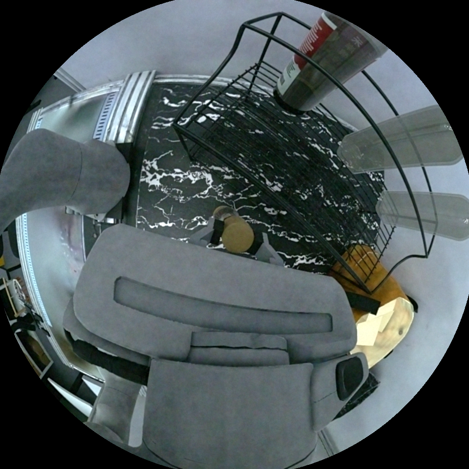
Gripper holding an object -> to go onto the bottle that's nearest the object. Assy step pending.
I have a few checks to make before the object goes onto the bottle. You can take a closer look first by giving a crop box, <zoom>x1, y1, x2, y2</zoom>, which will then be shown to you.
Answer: <zoom>160, 180, 260, 280</zoom>
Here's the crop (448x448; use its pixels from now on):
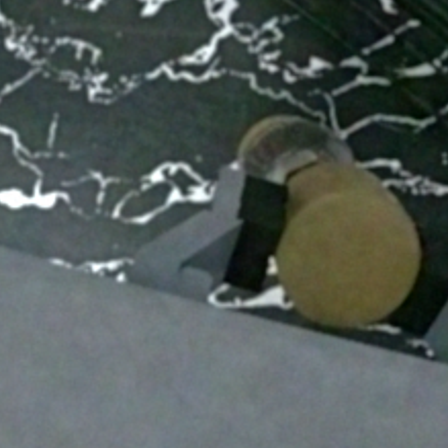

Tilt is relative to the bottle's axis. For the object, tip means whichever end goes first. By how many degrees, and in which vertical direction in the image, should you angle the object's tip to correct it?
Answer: 7° down

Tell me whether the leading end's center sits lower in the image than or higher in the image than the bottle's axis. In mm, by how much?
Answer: lower, 2 mm

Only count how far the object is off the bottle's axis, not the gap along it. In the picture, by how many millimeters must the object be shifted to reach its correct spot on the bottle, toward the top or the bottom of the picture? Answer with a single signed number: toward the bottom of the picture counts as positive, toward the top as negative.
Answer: -2 mm
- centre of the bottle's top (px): (314, 200)
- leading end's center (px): (333, 224)
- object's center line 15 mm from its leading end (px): (342, 244)
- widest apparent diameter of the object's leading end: 128 px
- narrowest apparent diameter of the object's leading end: 122 px
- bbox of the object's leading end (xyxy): [269, 161, 396, 285]
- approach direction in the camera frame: [-0.12, -0.18, 0.98]
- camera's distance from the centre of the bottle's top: 19.6 cm
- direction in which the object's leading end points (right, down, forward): [-0.13, -0.30, 0.95]
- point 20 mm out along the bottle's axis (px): (322, 211)

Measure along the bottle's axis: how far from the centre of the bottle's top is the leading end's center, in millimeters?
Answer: Unclear when looking along the axis: roughly 14 to 34 mm. A side view would settle it.
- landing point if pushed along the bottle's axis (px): (321, 209)
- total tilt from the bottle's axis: 7 degrees
